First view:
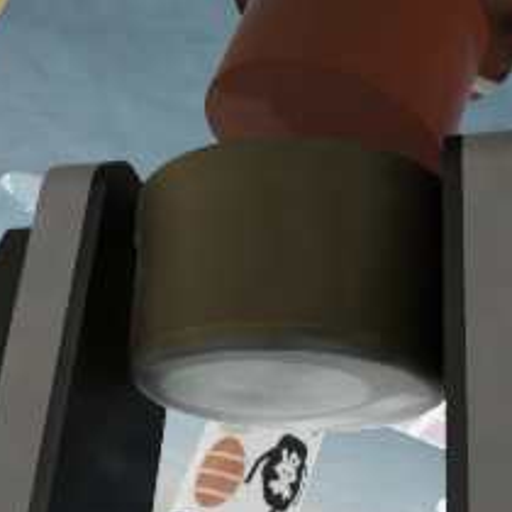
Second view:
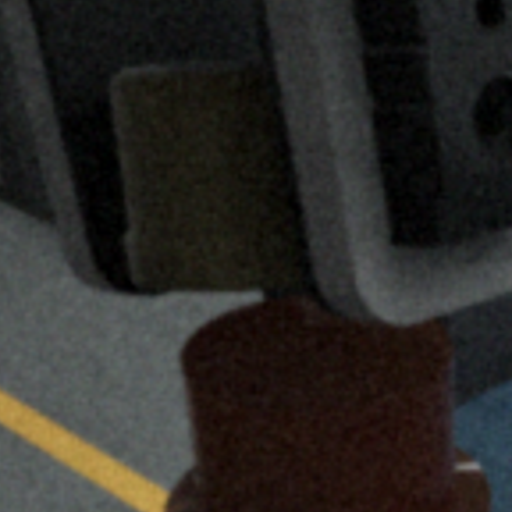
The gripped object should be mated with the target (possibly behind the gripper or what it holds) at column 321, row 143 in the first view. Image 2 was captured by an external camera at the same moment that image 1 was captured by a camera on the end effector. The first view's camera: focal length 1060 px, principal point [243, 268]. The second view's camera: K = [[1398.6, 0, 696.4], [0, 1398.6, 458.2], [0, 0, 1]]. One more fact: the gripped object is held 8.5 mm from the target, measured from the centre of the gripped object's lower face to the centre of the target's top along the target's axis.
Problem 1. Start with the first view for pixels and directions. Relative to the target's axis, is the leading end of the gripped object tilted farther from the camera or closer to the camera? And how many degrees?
Closer, 1°

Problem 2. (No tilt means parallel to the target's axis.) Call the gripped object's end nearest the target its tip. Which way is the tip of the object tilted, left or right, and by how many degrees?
Left, 17 degrees

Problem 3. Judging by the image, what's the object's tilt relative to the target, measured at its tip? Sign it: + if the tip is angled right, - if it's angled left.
-17°

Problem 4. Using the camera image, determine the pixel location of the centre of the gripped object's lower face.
[297, 214]

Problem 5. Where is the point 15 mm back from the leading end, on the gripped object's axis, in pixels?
[290, 362]

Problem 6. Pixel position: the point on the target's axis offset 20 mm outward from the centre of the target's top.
[254, 315]

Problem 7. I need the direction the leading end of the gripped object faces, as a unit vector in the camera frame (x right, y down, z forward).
[0.06, -0.92, 0.39]

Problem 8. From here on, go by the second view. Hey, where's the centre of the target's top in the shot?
[319, 348]

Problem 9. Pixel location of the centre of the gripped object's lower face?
[310, 264]

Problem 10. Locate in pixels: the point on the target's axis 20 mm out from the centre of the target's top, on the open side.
[302, 144]

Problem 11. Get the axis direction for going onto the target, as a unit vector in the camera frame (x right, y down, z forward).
[-0.06, 0.85, 0.52]

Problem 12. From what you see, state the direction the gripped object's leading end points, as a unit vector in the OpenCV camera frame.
[0.06, 0.96, 0.27]

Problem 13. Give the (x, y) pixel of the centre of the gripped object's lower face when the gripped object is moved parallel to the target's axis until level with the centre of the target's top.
[317, 347]

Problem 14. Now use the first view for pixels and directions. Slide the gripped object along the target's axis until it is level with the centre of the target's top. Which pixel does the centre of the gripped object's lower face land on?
[325, 144]

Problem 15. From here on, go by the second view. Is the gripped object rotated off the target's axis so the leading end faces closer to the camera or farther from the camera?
Closer

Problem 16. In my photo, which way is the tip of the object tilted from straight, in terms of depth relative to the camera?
Toward the camera
